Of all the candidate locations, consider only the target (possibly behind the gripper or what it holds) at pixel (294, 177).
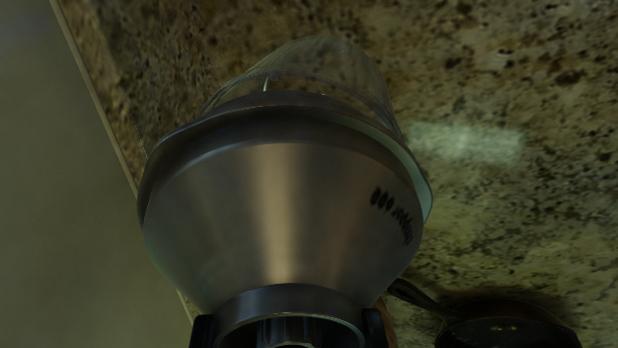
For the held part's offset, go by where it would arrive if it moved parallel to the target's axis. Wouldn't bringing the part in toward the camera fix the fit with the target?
No

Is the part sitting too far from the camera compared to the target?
No

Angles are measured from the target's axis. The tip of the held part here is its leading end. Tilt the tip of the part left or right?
Right

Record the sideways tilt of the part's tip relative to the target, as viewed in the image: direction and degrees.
Left, 15°

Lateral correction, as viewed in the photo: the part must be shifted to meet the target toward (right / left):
Right

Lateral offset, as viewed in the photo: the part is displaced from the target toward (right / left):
Left
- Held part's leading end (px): [285, 189]
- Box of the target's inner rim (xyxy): [193, 76, 405, 247]
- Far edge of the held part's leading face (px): [264, 254]
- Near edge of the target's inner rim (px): [328, 84]
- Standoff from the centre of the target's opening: 19.9 mm
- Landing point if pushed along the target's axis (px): [293, 167]
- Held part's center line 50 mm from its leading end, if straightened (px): [258, 264]
